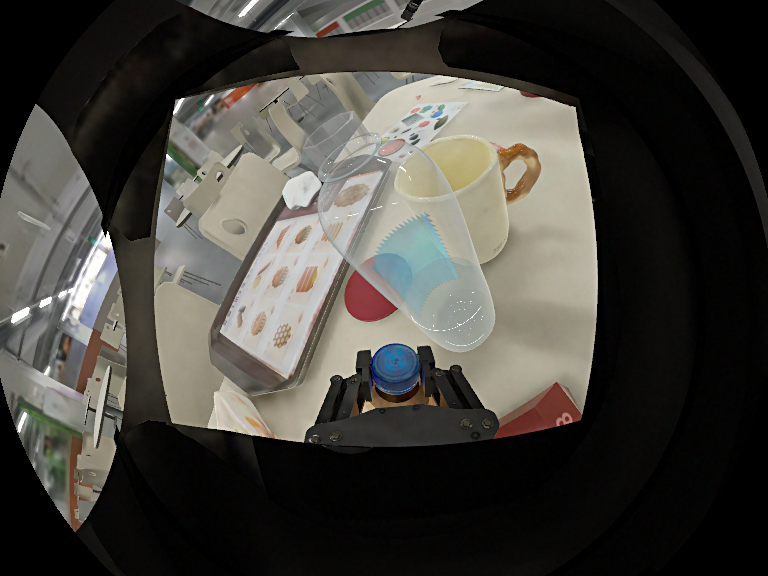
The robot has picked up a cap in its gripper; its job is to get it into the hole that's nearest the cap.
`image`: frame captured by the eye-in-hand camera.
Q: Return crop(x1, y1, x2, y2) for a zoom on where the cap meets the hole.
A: crop(360, 330, 460, 430)
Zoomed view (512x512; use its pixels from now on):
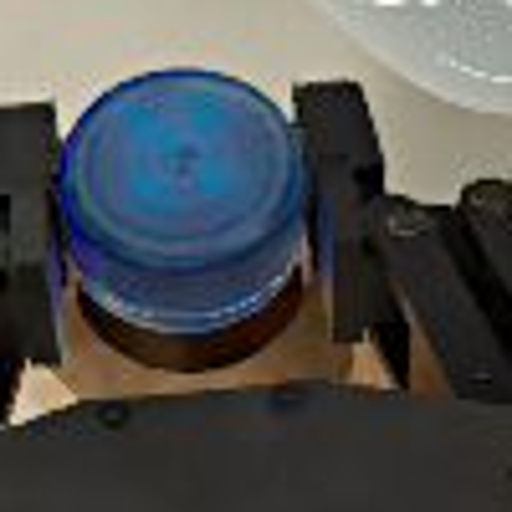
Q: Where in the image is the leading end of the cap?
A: (184, 230)
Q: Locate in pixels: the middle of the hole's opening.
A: (189, 263)
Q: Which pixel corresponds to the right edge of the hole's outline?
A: (308, 253)
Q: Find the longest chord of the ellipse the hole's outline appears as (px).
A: 238
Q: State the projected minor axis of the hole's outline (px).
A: 211
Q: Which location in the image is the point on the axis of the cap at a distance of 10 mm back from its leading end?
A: (182, 190)
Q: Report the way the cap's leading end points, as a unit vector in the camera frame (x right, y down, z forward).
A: [0.06, 0.76, 0.65]
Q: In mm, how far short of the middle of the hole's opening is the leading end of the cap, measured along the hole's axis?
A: 6.9 mm
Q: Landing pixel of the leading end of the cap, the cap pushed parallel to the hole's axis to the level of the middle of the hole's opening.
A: (185, 251)
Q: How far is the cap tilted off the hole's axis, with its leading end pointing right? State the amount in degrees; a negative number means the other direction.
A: -1
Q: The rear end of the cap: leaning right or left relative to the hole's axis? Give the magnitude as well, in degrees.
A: 1° right
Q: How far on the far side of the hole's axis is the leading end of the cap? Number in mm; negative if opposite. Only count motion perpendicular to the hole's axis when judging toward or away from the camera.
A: 1.8
